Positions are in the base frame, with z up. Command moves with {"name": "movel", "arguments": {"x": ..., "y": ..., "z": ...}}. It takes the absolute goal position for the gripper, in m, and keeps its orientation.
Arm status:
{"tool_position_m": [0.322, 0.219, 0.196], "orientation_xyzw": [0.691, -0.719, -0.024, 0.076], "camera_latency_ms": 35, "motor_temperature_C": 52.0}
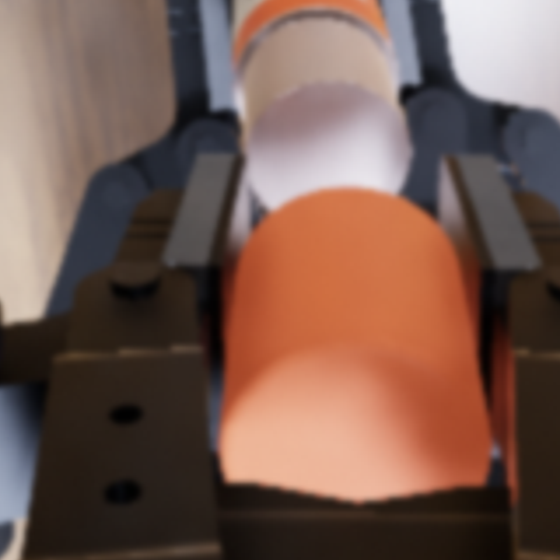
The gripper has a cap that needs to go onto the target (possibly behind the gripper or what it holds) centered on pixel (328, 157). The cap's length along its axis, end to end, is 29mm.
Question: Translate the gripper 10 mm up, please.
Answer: {"name": "movel", "arguments": {"x": 0.322, "y": 0.219, "z": 0.206}}
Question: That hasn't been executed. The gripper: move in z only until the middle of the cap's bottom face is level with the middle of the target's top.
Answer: {"name": "movel", "arguments": {"x": 0.322, "y": 0.219, "z": 0.168}}
